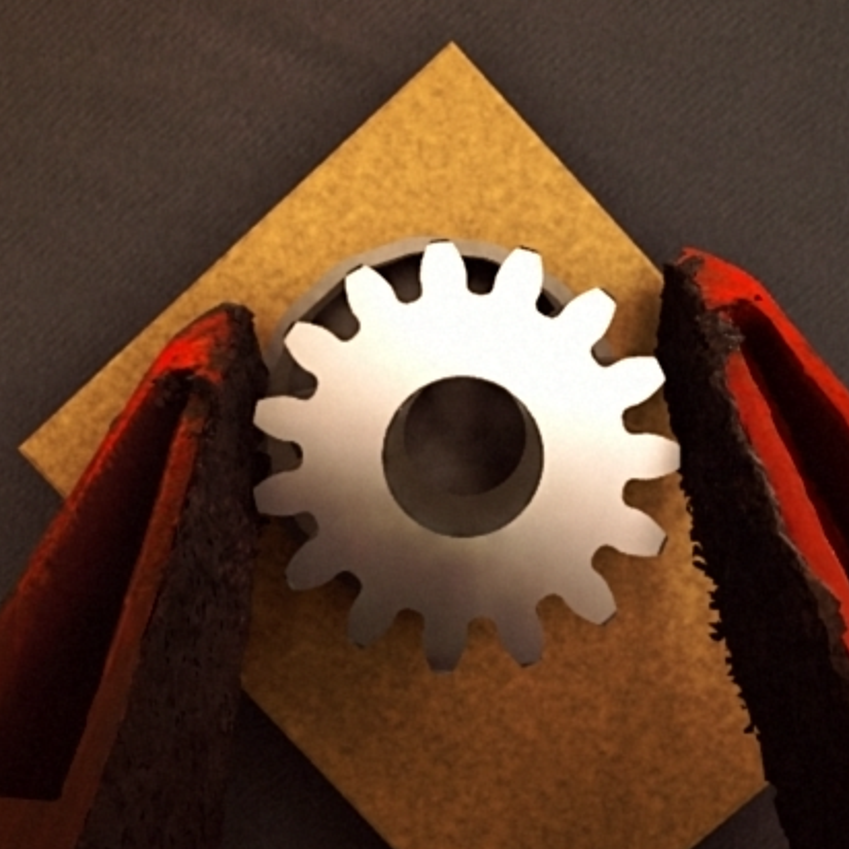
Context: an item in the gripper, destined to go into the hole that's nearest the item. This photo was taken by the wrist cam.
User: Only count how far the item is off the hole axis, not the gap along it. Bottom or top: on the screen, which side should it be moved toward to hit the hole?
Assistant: top

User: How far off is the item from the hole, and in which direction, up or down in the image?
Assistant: 0.8 mm down

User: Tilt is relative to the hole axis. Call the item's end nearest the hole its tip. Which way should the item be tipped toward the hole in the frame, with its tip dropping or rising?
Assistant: rising

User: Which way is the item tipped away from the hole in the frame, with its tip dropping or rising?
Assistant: dropping

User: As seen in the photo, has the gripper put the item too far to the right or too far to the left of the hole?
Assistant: It has put it too far to the right.

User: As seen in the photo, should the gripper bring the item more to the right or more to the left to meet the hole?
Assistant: It should bring it more to the left.

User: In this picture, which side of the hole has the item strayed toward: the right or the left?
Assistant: It has strayed toward the right.
